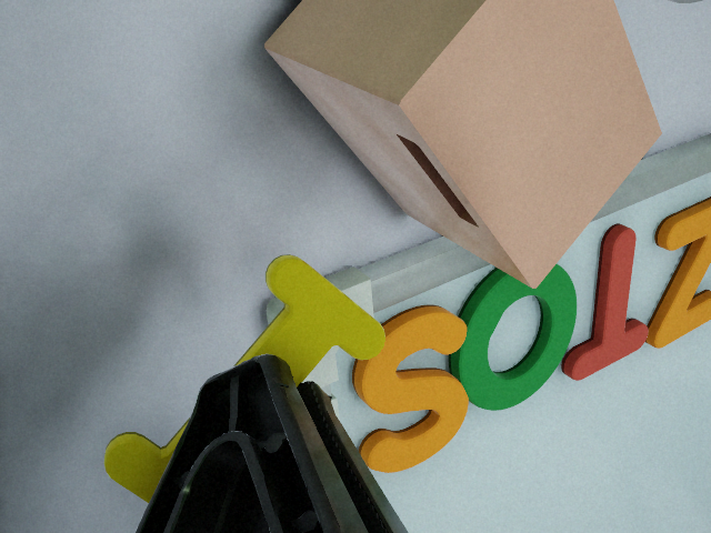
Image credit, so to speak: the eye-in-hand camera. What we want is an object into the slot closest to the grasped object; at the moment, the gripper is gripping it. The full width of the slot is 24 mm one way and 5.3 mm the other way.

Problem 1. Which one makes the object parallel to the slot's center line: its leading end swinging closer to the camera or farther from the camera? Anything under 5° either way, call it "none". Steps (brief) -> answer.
If it were straight, the object would be seen about 88° from end-on
It's seen about 88° from end-on
Its back end leans 88 - 88 = 0°
Final answer: none
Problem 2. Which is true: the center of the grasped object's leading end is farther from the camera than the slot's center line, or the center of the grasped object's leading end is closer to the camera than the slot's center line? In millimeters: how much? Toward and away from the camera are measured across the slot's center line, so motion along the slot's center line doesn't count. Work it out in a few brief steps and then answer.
Leading end at (342,291), slot at (440,183)
Gap along the axis ≈ 23.7 mm
Pushed straight in, it lands at (435,180)
Its miss has a component of 0.1 px farther from the camera
Scale that way ≈ 1.4 px/mm
Offset = 0.1 / 1.4 = 0.1 mm
Final answer: Farther, 0.1 mm
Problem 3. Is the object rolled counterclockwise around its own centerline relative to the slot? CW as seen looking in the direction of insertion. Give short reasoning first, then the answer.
Across its leading end, its midline runs from (294,249) to (388,331)
Matched to the slot, that would run from (306,258) to (375,320)
So it's rolled about 27° counterclockwise
Final answer: Yes
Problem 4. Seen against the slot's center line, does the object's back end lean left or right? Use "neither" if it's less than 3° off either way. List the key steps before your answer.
Leading end at (342,291)
10 mm back along its center line: (302,339)
If it were straight, that would be at (302,339)
The difference has a component of 0.2 px left
At about 6.25 px/mm, that's 0.2 / 6.25 = 0.0 mm
Its back end leans asin(0.0 / 10) = 0° that way
Final answer: neither
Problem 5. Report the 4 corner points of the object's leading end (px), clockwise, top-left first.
(291,247), (296,251), (392,334), (384,328)
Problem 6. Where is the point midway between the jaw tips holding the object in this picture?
(263,386)
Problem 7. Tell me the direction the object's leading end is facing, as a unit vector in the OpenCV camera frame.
[0.64, -0.76, 0.07]
